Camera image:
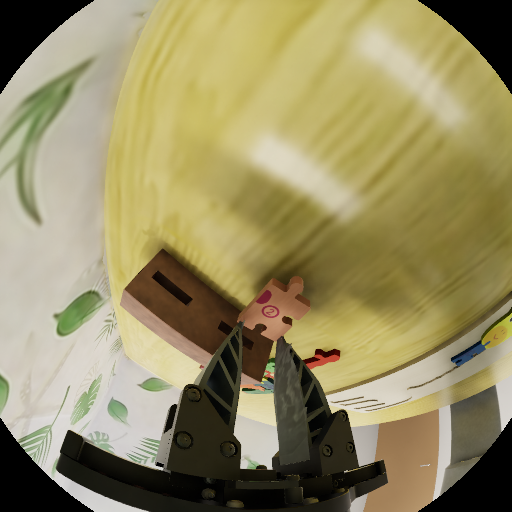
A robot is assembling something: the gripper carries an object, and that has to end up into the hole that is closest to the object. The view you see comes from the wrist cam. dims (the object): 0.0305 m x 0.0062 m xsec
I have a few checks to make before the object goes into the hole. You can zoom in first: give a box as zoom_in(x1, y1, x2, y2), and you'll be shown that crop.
zoom_in(190, 230, 340, 380)
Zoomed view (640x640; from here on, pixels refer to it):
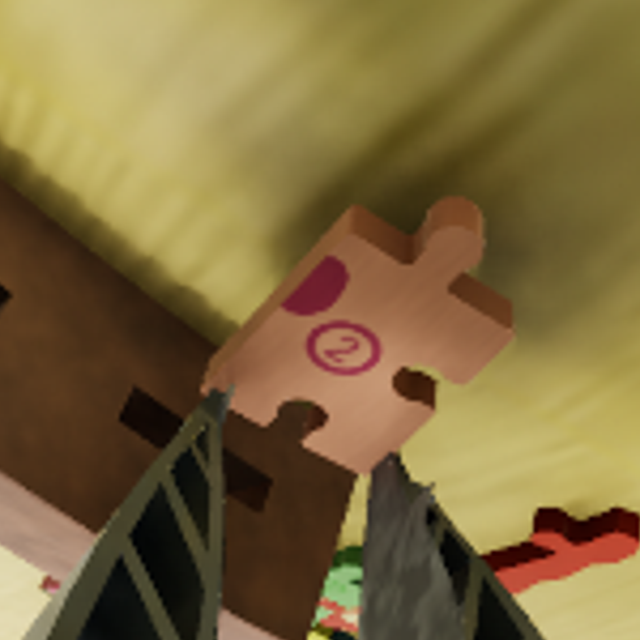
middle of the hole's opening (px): [198, 452]
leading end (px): [288, 422]
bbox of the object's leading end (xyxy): [198, 362, 370, 478]
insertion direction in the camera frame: [-0.61, 0.49, 0.62]
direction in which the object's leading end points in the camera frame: [-0.52, 0.69, 0.50]
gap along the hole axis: 24 mm
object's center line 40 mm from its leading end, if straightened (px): [487, 337]
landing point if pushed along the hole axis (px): [201, 455]
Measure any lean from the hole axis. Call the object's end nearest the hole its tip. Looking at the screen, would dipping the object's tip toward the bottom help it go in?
No
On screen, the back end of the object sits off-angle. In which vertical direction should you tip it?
Down
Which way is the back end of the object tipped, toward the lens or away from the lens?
Away from the lens
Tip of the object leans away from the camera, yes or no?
No
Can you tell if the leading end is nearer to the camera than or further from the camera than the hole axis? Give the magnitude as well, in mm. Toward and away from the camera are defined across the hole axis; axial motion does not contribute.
0 mm
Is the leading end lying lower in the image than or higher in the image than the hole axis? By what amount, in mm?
lower, 1 mm
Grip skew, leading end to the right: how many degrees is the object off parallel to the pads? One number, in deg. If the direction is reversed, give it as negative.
-4
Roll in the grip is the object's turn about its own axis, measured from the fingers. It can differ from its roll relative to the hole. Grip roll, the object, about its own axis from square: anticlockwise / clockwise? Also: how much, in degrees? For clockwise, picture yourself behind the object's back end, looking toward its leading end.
clockwise, 6 degrees
